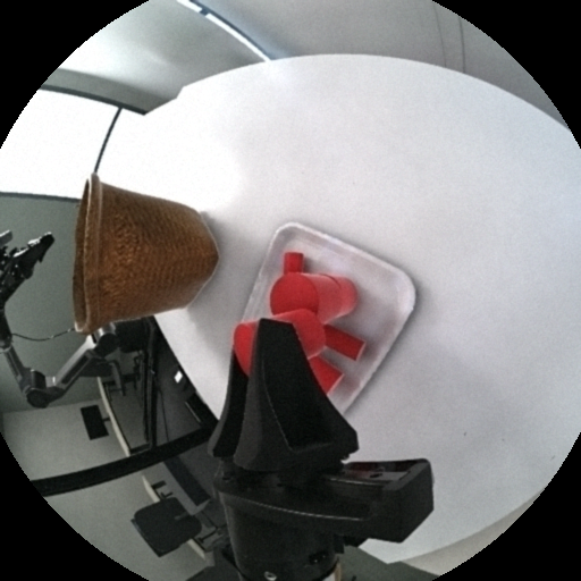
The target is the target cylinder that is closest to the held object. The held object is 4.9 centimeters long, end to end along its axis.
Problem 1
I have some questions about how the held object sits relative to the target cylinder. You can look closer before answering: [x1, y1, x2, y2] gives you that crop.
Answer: [200, 220, 390, 410]
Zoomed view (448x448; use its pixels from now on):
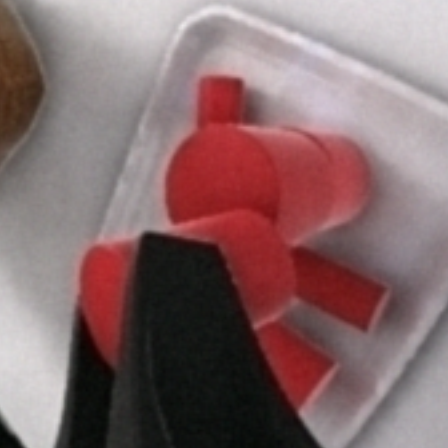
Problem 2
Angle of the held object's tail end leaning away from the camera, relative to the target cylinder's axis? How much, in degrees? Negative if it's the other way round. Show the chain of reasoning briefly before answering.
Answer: Leading end at (250, 266)
30 mm back along its center line: (173, 293)
If it were straight, that would be at (192, 286)
The difference has a component of 22.8 px away from the camera
At about 2.97 px/mm, that's 22.8 / 2.97 = 7.7 mm
Its tail end leans asin(7.7 / 30) = 15° that way, so its leading end points towards the camera
Answer: 15
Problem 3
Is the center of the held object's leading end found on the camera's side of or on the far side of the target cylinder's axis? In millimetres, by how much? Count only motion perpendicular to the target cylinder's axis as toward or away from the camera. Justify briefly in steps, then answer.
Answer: Leading end at (250, 266), target cylinder at (217, 193)
Gap along the axis ≈ 5.4 mm
Pushed straight on, it lands at (259, 263)
Its miss has a component of 27.1 px towards the camera
Scale that way ≈ 2.67 px/mm
Offset = 27.1 / 2.67 = 10.1 mm
Answer: 10.1 mm to the camera's side
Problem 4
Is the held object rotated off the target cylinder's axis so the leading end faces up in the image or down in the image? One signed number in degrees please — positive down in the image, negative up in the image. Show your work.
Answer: Leading end at (250, 266)
30 mm back along its center line: (173, 293)
If it were straight, that would be at (192, 286)
The difference has a component of 5.4 px down in the image
At about 3.81 px/mm, that's 5.4 / 3.81 = 1.4 mm
Its tail end leans asin(1.4 / 30) = 3° that way, so its leading end points up in the image
Answer: -3
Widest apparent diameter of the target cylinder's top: 139 px
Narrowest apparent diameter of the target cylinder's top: 115 px
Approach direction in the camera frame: [0.56, -0.01, 0.83]
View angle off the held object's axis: 47°
